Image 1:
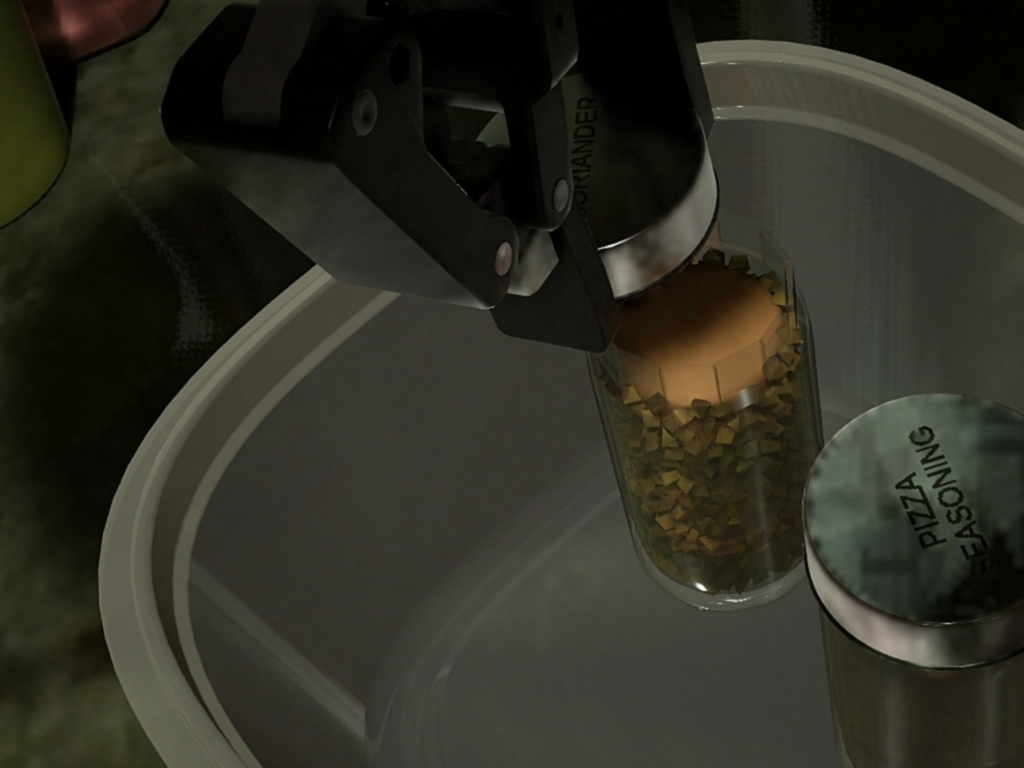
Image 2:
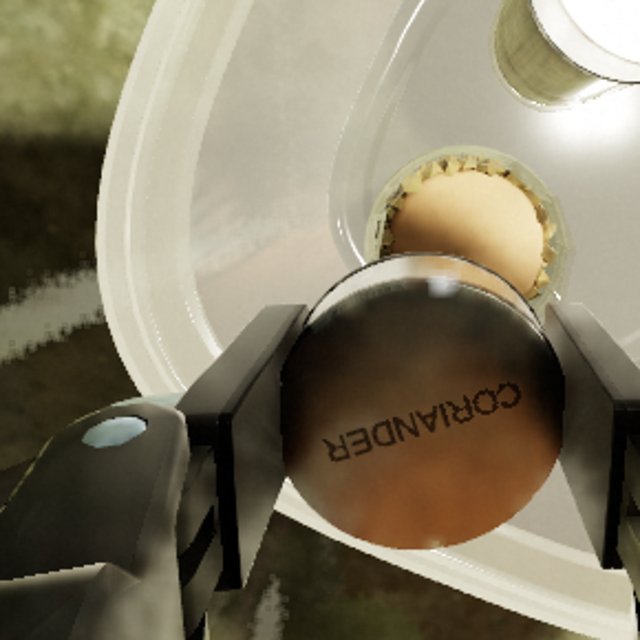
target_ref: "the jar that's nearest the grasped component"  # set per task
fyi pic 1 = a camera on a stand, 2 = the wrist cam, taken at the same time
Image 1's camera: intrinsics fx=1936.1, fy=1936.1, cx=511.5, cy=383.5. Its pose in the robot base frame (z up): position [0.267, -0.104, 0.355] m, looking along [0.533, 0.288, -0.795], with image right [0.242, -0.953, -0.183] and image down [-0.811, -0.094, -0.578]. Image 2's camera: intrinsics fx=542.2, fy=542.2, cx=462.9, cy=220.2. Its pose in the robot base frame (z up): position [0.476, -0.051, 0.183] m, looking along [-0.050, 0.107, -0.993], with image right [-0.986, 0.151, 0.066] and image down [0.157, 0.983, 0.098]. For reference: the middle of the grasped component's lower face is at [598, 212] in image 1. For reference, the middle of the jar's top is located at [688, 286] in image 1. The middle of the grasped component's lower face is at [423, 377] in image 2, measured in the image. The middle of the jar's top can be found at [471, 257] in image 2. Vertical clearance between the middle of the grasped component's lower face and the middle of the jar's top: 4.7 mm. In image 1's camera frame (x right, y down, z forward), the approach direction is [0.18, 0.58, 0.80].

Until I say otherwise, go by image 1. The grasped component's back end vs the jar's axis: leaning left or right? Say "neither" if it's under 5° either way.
neither
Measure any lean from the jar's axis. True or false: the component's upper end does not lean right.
true
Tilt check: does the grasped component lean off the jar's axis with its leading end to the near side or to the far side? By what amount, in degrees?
1° to the near side
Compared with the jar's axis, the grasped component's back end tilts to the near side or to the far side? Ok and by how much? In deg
1° to the far side
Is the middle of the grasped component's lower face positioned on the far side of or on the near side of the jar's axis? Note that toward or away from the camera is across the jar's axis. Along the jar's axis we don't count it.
far side
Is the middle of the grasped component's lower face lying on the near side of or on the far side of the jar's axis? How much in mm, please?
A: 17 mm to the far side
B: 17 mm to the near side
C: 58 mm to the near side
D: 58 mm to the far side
A
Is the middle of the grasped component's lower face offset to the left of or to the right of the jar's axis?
left
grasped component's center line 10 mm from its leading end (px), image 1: [587, 175]
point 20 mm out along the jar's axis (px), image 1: [675, 213]
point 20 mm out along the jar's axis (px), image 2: [482, 281]
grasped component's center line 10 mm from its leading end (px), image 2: [422, 405]
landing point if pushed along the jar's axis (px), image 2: [423, 367]
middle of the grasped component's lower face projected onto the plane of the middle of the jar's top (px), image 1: [602, 228]
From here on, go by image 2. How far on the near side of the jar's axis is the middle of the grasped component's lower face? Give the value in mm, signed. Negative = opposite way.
-19
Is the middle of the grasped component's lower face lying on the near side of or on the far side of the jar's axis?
far side
